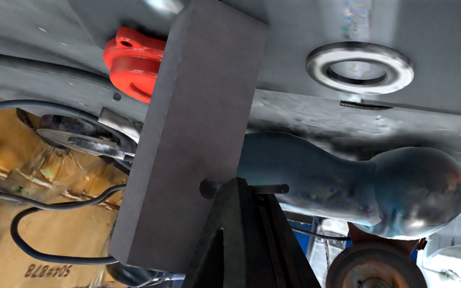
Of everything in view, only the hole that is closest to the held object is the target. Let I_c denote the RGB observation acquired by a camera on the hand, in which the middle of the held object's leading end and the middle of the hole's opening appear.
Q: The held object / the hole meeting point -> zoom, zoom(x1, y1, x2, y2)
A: zoom(180, 140, 290, 250)
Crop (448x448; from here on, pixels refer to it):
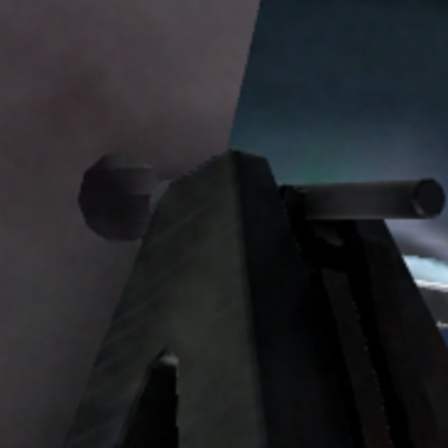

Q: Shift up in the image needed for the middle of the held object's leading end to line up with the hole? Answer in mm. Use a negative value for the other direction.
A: 0.5

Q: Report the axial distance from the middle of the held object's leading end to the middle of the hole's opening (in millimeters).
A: 1.1

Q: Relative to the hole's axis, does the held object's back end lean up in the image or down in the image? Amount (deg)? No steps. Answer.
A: 1 deg up

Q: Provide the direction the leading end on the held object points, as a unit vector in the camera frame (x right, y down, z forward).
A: [-0.46, 0.11, 0.88]

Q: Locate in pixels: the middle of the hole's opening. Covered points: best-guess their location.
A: [121, 197]

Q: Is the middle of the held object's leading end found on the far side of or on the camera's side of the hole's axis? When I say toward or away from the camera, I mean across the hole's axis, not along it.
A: Far side

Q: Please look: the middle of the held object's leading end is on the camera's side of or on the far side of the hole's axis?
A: Far side

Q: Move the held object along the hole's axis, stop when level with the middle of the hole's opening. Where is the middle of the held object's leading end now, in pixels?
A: [164, 204]

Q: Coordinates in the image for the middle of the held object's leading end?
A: [169, 204]
